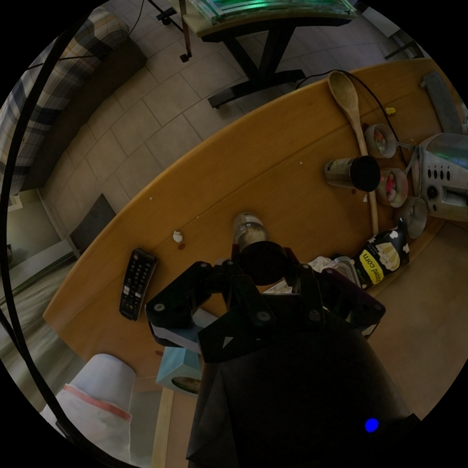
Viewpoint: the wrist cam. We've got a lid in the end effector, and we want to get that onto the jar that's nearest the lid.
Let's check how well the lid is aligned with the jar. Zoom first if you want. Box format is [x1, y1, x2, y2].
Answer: [200, 210, 300, 310]
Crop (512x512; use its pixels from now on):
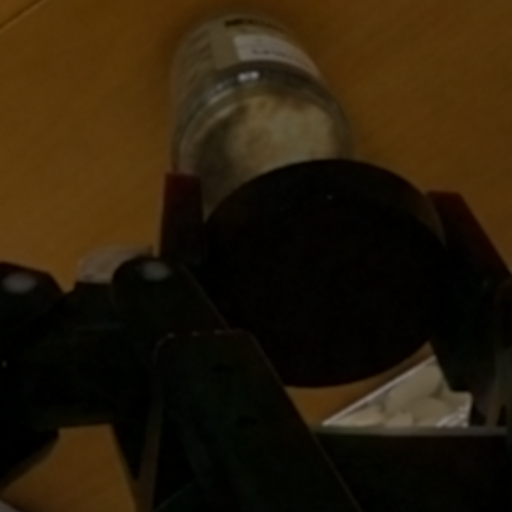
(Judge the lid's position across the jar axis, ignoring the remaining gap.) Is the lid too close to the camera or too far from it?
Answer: Too far
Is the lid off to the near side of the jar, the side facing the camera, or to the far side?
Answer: far
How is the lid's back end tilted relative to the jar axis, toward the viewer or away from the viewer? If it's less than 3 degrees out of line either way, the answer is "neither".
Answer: away
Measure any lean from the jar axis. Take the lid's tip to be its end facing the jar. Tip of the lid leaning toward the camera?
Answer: Yes
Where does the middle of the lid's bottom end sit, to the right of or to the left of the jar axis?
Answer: right
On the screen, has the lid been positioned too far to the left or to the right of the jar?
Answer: It has been positioned too far to the right.
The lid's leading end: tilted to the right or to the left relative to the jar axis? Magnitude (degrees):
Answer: 7 degrees right
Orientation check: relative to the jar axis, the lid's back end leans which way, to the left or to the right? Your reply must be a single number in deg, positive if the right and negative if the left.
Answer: -7
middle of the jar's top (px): (269, 181)
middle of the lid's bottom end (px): (319, 260)
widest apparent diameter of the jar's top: 178 px
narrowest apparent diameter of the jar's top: 163 px
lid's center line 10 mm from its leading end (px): (325, 300)
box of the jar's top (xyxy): [180, 95, 356, 262]
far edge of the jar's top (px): (295, 257)
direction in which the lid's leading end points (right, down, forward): [0.03, -0.54, 0.84]
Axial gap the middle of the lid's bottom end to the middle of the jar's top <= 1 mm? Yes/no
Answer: no
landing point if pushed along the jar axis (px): (295, 194)
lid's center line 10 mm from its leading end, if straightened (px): (329, 288)
